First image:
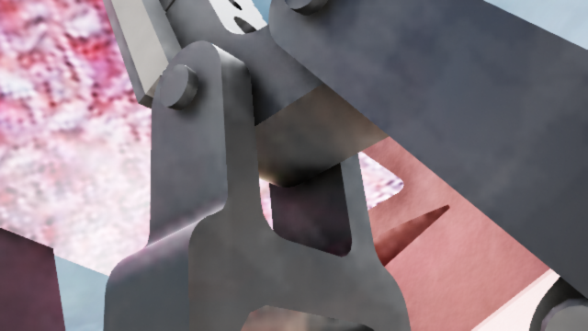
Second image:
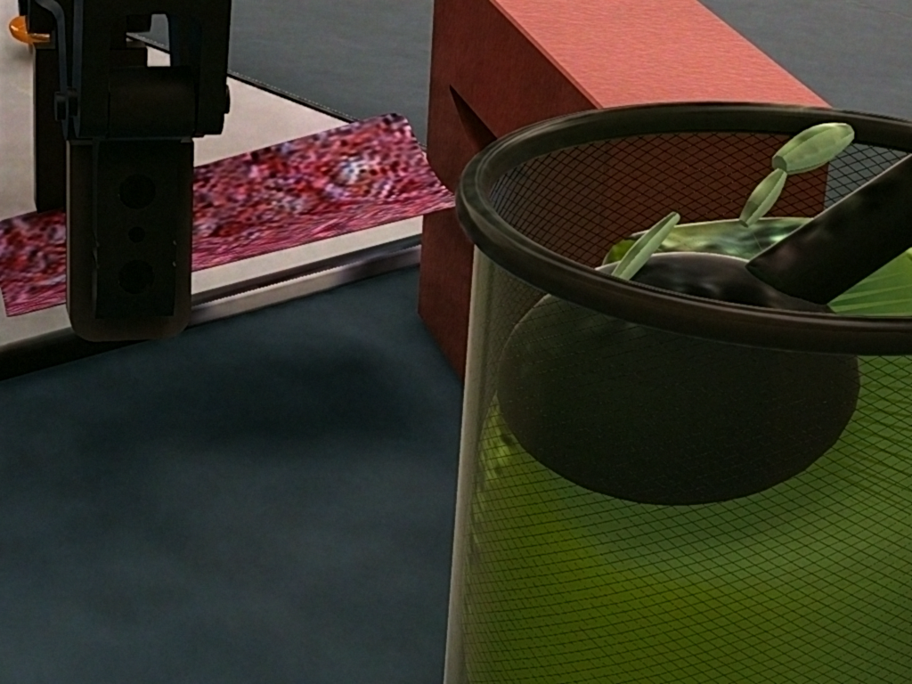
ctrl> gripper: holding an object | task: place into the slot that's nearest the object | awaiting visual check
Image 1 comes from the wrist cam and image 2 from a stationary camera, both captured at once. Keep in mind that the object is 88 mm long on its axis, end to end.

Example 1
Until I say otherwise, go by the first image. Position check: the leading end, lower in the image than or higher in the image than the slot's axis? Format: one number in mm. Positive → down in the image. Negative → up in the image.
-2

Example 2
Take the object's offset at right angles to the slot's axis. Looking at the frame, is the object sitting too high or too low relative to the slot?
Too high

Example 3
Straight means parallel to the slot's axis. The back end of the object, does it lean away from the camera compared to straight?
Yes

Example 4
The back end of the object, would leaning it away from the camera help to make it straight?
No

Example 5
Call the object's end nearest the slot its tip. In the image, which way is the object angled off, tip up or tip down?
Tip down

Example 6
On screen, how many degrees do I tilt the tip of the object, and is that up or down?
9°, up

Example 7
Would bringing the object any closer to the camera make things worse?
No

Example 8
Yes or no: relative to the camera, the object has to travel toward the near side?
Yes
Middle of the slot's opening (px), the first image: [355, 271]
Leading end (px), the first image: [323, 253]
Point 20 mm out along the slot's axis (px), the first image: [301, 256]
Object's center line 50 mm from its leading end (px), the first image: [145, 160]
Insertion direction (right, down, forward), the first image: [0.67, 0.29, 0.68]
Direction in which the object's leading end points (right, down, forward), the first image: [0.73, 0.44, 0.52]
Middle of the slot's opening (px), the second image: [486, 148]
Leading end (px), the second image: [437, 168]
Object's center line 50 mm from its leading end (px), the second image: [191, 232]
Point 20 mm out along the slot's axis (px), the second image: [388, 152]
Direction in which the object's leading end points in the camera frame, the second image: [0.95, -0.26, 0.16]
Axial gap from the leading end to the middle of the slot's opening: 10 mm
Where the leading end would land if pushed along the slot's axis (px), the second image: [485, 166]
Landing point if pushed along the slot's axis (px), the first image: [348, 261]

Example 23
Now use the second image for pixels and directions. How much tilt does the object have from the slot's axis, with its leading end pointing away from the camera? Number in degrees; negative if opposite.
-5

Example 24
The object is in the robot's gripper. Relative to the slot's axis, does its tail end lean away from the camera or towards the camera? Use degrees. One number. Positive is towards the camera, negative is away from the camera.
-5
